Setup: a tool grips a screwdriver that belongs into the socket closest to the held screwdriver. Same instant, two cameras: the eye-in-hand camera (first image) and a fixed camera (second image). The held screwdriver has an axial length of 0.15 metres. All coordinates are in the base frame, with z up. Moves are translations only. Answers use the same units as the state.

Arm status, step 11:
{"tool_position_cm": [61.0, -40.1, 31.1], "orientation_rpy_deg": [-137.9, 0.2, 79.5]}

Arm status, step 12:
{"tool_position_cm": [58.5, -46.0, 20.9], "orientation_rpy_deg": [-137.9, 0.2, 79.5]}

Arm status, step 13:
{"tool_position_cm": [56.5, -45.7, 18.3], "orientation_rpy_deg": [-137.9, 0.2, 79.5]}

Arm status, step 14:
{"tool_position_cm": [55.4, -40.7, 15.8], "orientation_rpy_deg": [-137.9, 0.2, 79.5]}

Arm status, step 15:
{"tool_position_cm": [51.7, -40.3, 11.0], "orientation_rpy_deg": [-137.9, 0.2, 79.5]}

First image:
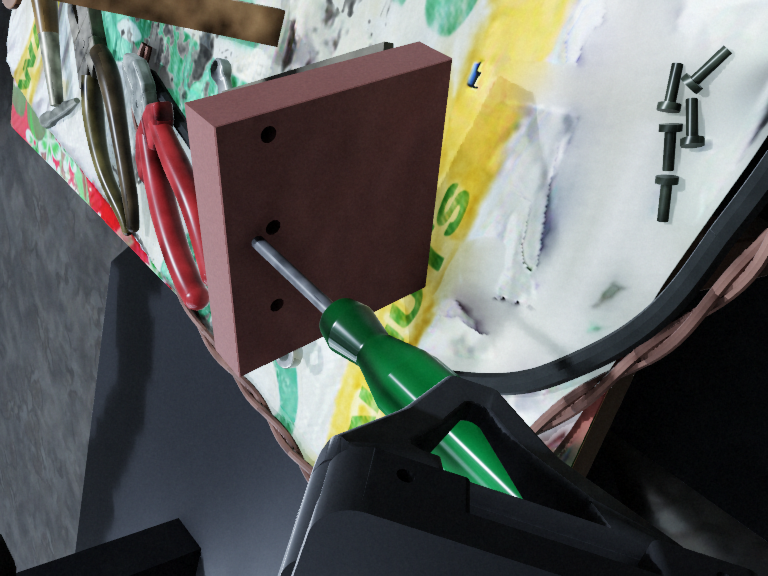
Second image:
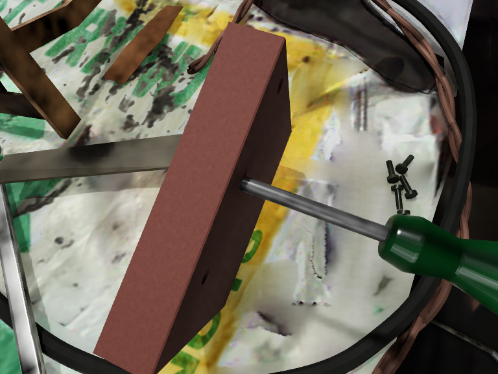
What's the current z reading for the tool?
11.0

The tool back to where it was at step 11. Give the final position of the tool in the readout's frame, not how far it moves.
[61.0, -40.1, 31.1]
